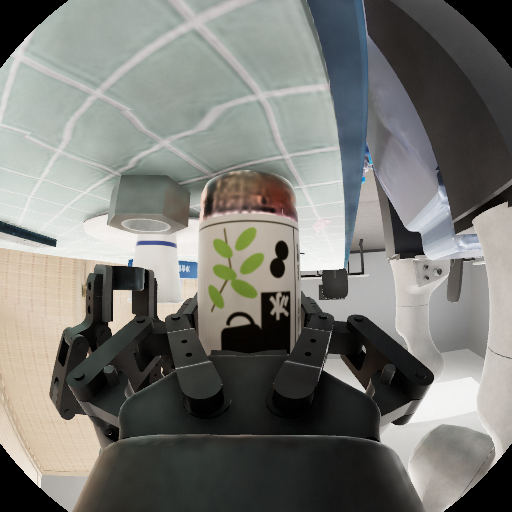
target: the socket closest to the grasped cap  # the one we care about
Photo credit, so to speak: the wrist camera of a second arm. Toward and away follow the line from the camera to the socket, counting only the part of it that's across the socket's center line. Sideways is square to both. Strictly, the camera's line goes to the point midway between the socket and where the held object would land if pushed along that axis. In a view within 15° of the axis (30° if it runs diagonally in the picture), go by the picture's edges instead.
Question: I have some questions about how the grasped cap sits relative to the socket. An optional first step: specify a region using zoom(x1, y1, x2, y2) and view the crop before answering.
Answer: zoom(80, 190, 220, 330)
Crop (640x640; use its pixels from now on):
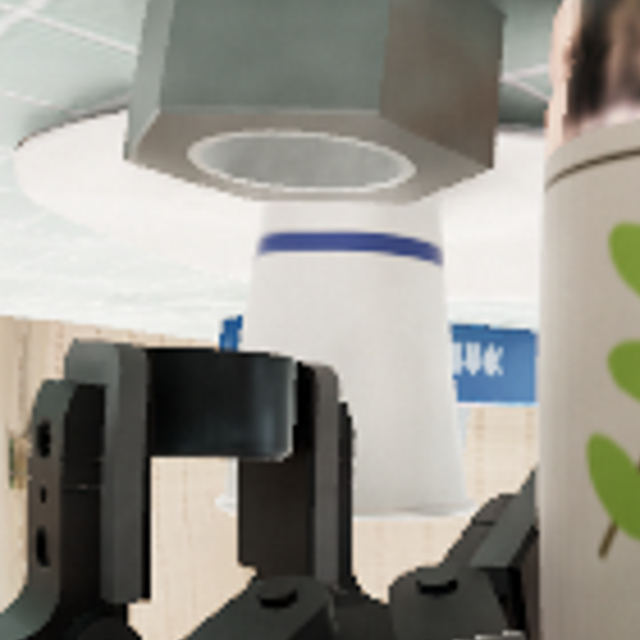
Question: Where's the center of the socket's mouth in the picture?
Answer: [301, 164]
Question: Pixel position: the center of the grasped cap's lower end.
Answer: [205, 354]
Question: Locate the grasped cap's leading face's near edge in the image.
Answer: [201, 347]
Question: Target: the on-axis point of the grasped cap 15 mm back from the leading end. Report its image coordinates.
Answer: [204, 447]
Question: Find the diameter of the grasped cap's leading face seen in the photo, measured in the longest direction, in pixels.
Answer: 179 px
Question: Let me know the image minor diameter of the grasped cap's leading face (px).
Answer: 13 px
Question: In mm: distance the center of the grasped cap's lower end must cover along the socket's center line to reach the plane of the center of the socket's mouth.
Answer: 27.3 mm
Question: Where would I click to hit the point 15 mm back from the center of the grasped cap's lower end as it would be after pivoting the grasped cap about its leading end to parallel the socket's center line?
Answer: [203, 447]
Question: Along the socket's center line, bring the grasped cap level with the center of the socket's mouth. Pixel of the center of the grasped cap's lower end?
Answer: [216, 189]
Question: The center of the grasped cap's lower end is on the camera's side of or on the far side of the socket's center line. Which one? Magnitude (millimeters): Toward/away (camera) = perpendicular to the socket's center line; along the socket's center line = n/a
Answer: Can't tell exactly from this view: probably between 15.0 mm to the far side and 26.0 mm to the far side. A closer look or another angle would help.
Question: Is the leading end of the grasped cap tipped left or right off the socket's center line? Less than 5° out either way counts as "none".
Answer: none
